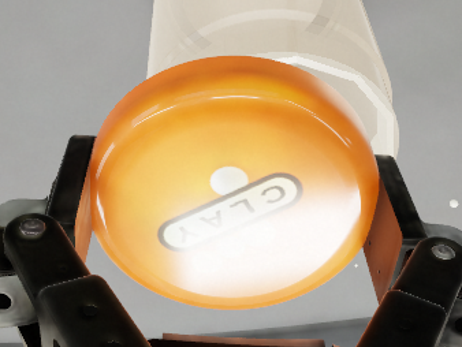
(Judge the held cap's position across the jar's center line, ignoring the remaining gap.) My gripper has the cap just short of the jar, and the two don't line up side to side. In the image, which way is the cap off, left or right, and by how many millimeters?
Left, 12 mm
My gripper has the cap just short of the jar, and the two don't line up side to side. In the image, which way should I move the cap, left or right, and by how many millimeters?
Right, 12 mm
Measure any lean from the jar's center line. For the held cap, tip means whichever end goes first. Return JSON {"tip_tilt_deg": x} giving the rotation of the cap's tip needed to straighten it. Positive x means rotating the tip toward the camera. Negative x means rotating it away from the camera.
{"tip_tilt_deg": 7.8}
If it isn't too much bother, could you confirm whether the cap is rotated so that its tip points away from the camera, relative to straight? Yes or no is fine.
Yes
